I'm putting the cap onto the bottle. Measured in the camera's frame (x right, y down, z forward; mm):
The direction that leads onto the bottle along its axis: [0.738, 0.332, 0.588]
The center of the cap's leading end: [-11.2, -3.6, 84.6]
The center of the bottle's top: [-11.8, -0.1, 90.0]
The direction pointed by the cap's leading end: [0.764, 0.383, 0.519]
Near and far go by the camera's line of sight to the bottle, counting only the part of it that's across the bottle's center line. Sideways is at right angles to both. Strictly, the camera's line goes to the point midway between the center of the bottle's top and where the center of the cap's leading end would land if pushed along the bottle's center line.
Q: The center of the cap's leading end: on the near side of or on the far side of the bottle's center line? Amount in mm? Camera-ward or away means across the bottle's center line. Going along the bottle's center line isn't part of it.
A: near side, 4.0 mm
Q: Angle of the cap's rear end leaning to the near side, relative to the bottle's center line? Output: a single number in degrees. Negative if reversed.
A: -5
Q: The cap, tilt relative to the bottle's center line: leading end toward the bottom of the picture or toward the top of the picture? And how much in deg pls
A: down, 2°
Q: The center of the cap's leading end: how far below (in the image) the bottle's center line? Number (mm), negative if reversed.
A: -3.3
